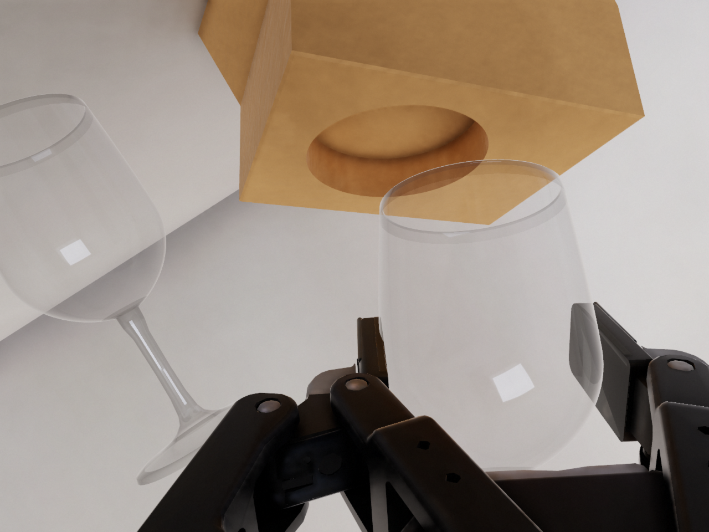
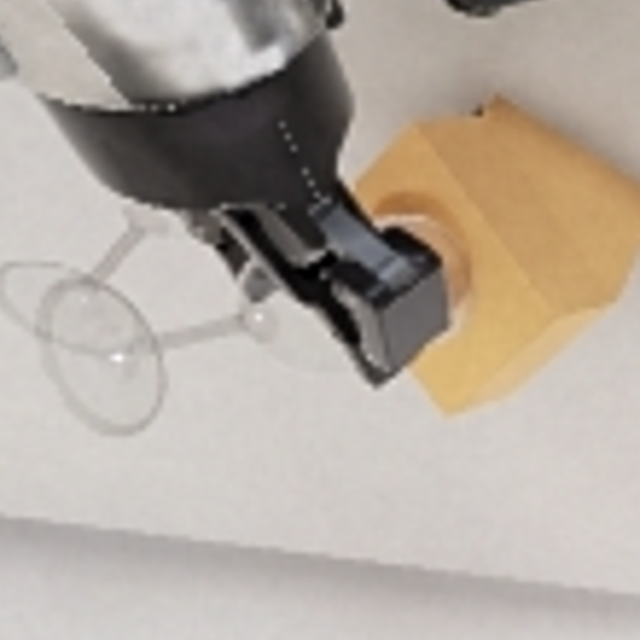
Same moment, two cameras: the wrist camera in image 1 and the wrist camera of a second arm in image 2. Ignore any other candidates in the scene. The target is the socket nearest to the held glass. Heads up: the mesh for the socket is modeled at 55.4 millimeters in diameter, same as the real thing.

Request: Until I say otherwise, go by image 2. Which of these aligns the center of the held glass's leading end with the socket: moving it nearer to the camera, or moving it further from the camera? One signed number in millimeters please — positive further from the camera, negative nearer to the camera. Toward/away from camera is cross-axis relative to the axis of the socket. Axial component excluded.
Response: 17

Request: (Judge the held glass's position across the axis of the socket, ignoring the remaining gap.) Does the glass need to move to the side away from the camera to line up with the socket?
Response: Yes

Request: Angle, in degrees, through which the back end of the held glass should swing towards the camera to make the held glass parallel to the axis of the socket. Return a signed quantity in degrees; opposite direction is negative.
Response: 1

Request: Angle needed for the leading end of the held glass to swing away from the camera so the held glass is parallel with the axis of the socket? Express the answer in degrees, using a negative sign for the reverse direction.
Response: 1

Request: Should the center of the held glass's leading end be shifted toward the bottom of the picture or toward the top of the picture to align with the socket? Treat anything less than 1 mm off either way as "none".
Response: up

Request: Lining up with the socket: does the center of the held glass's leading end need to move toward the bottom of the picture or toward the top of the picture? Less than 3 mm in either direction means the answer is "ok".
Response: up

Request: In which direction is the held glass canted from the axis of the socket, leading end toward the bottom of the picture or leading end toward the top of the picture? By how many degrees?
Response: 1° up
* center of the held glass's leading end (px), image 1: (469, 200)
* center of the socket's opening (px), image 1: (396, 157)
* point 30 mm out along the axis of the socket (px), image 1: (404, 249)
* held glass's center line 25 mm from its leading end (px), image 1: (478, 283)
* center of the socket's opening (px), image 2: (418, 254)
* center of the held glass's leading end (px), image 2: (423, 279)
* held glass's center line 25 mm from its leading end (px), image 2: (372, 291)
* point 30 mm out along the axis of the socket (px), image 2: (359, 265)
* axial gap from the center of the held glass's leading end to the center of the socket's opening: 18 mm
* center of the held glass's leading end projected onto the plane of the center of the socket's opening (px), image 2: (456, 271)
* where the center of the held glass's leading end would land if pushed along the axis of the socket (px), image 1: (462, 146)

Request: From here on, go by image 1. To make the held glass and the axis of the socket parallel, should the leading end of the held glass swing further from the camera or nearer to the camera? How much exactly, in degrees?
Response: 2° further

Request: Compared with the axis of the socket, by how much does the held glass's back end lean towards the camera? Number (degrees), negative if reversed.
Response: -2

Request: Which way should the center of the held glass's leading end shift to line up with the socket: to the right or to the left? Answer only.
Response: left

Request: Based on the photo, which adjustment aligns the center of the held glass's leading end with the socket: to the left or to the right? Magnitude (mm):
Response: 20 mm left
